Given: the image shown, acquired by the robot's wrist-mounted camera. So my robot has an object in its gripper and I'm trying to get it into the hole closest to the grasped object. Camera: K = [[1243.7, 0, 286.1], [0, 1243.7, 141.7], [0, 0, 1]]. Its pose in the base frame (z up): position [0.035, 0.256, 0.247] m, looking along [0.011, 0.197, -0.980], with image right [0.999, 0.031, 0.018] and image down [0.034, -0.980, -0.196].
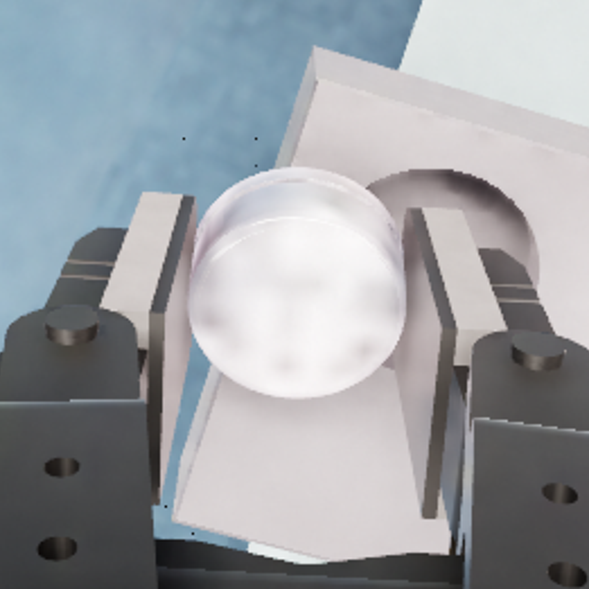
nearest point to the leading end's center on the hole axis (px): [430, 287]
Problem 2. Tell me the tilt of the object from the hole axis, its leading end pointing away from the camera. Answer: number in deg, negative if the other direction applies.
-5
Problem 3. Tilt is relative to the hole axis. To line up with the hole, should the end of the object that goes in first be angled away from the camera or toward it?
away
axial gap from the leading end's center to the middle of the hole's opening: 4.2 mm
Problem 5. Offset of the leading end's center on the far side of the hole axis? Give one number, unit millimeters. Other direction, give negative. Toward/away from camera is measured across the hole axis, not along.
-6.1
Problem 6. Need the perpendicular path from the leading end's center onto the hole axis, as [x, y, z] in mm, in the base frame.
[17.6, -2.6, -1.5]
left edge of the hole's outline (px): [315, 288]
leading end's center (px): [297, 262]
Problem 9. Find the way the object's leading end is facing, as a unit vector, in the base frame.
[0.01, 0.59, -0.81]
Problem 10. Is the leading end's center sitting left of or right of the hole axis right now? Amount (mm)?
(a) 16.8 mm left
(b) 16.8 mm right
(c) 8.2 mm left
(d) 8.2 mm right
a
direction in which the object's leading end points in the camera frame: [0.02, -0.42, 0.91]
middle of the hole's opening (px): [427, 273]
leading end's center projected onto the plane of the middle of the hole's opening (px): [297, 249]
